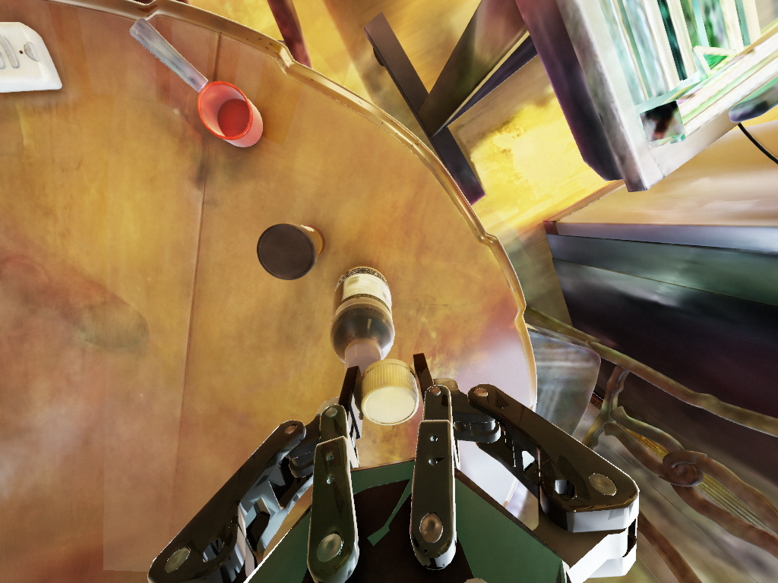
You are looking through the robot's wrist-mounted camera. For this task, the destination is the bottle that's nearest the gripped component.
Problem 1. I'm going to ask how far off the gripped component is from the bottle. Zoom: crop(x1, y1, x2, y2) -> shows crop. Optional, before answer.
crop(330, 320, 460, 450)
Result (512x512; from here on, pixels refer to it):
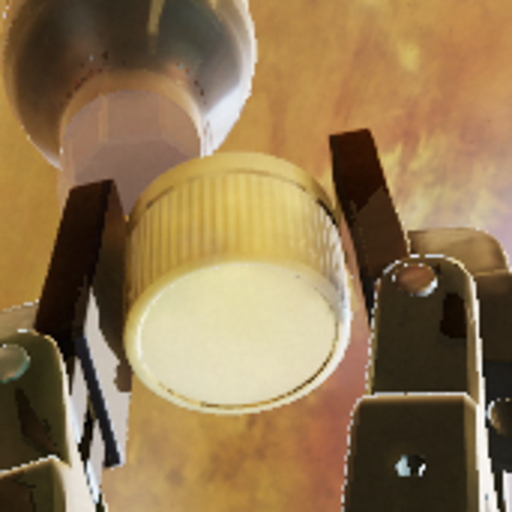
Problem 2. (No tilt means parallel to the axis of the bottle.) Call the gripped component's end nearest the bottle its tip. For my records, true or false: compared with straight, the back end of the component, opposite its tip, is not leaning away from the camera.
False
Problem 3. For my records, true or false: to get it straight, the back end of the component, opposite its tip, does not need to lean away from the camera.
True
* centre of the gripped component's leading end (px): (231, 235)
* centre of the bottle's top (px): (140, 205)
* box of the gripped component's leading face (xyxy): [125, 151, 337, 312]
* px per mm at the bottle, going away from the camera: 5.4
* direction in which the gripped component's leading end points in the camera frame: [-0.06, -0.44, 0.90]
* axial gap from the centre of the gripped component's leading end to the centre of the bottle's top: 10.1 mm
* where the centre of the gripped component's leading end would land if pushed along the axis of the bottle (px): (225, 199)
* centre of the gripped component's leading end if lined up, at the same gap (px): (141, 242)
